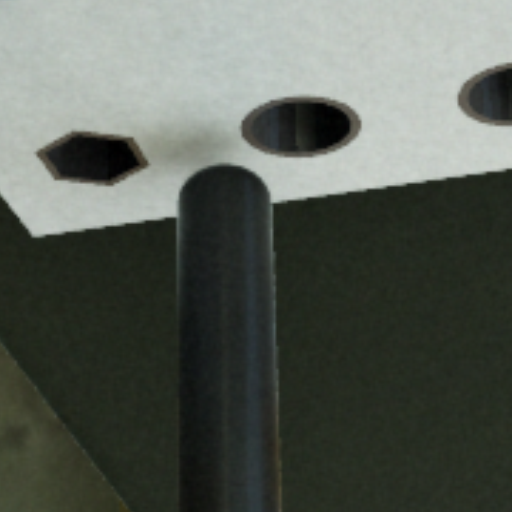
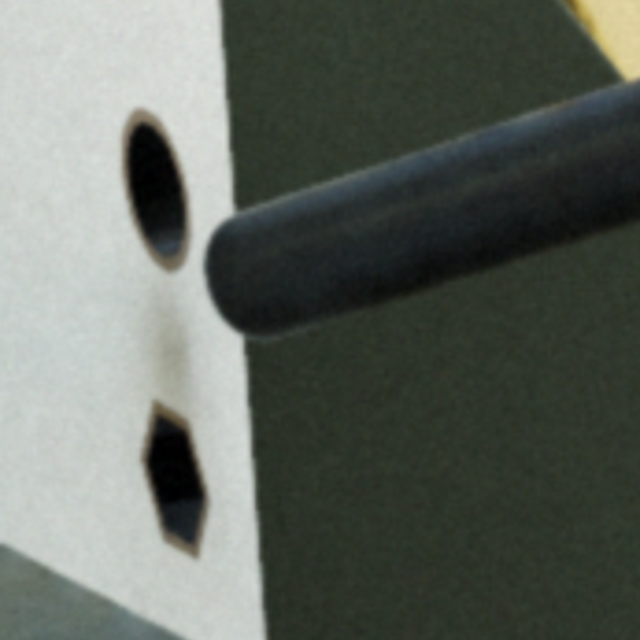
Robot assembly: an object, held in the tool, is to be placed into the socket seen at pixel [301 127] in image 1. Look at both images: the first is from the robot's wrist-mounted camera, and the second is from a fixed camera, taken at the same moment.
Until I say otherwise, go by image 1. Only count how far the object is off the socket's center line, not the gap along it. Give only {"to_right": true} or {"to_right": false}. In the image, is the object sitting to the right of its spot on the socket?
{"to_right": false}
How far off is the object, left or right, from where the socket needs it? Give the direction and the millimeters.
8.3 mm left
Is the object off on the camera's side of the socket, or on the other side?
the other side
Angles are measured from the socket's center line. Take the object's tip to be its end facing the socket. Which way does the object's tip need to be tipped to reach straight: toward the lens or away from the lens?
Toward the lens, by 10°.
